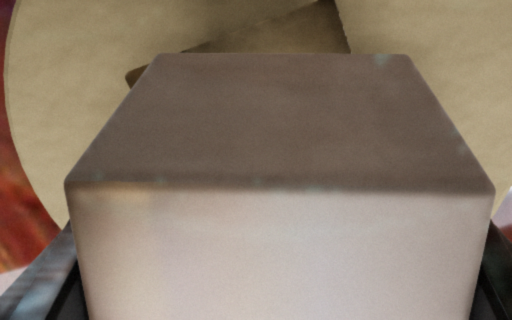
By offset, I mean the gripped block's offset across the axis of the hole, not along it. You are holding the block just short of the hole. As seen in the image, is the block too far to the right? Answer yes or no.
Yes
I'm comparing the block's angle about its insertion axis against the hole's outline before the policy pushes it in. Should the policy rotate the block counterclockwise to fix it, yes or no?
Yes.
